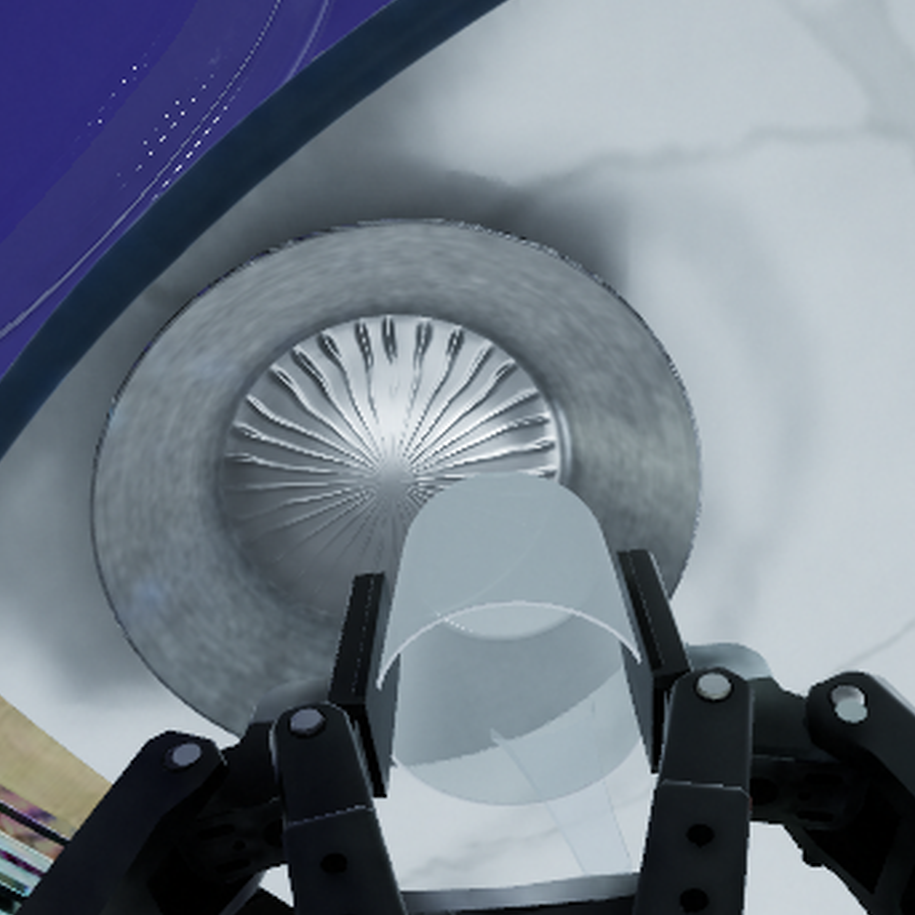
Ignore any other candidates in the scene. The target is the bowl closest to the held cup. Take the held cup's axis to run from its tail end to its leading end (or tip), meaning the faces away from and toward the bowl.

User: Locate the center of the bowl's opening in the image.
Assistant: (407, 541)

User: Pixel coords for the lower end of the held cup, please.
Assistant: (504, 559)

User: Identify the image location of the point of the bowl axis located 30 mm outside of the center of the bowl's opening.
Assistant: (427, 624)

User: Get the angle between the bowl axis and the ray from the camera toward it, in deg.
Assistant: 31°

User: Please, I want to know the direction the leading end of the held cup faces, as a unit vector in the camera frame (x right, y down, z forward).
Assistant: [-0.04, -0.51, 0.86]

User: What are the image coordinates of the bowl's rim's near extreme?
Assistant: (303, 243)

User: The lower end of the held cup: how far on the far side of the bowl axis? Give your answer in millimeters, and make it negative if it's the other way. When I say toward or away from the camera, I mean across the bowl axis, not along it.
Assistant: +9.4

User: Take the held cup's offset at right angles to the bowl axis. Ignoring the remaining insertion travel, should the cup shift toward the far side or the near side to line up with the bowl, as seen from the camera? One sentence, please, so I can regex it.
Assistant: It should shift toward the near side.

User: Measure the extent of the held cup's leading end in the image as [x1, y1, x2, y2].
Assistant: [403, 468, 603, 638]

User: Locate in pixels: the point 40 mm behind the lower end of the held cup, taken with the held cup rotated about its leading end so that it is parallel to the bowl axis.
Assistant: (553, 677)

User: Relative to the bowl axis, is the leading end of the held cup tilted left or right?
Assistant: Right

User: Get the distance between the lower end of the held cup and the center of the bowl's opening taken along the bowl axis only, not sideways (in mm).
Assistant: 4.0 mm

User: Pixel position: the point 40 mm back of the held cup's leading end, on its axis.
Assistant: (511, 682)

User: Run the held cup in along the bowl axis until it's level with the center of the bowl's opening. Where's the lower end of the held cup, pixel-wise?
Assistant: (500, 549)
